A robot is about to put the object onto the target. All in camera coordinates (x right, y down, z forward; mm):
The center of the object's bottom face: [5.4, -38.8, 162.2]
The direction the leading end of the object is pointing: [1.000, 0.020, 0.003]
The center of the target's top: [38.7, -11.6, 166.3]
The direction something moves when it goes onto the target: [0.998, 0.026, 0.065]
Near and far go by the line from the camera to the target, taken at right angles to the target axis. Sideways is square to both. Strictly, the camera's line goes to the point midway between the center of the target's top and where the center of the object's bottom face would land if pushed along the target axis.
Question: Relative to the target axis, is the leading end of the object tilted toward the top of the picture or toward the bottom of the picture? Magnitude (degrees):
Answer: up, 1°

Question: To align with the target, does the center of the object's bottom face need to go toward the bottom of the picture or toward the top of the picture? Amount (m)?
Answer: down, 0.0263 m

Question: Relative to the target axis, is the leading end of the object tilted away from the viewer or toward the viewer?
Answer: toward
